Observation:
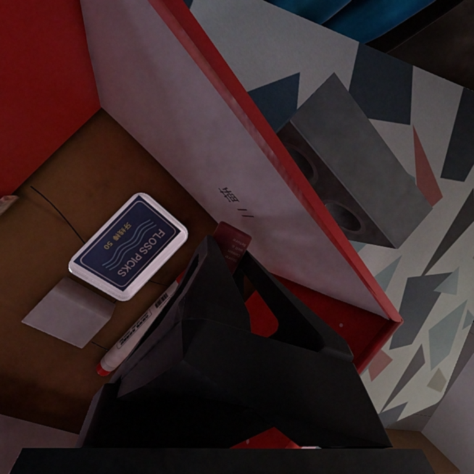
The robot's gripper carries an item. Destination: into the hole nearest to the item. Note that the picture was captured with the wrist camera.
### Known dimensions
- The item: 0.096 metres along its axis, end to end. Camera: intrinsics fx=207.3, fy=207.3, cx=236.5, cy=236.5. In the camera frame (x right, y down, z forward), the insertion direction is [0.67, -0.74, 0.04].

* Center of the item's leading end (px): [237, 228]
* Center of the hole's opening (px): [295, 164]
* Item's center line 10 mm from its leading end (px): [229, 242]
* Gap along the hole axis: 5.39 cm
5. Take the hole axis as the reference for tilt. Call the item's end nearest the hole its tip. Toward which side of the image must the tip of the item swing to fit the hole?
Right
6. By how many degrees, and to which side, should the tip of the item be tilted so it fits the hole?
14° to the right
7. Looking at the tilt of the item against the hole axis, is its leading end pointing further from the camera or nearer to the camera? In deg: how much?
5° nearer
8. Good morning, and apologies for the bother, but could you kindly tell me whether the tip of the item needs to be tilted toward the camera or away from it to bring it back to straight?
Away
